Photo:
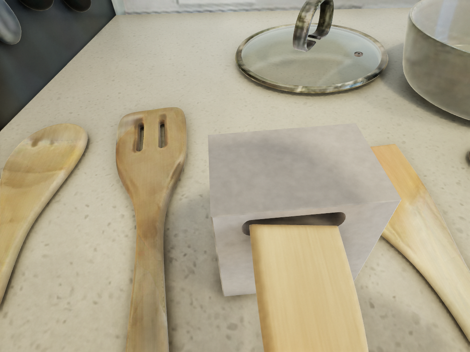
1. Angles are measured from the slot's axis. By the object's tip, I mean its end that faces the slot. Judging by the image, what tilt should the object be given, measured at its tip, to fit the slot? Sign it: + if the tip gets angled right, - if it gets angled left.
-2°

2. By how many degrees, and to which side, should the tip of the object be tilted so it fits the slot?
2° to the left

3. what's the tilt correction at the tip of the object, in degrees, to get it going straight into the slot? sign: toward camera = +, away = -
-8°

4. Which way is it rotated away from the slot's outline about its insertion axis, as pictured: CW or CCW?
CW

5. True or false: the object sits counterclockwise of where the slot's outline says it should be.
False.
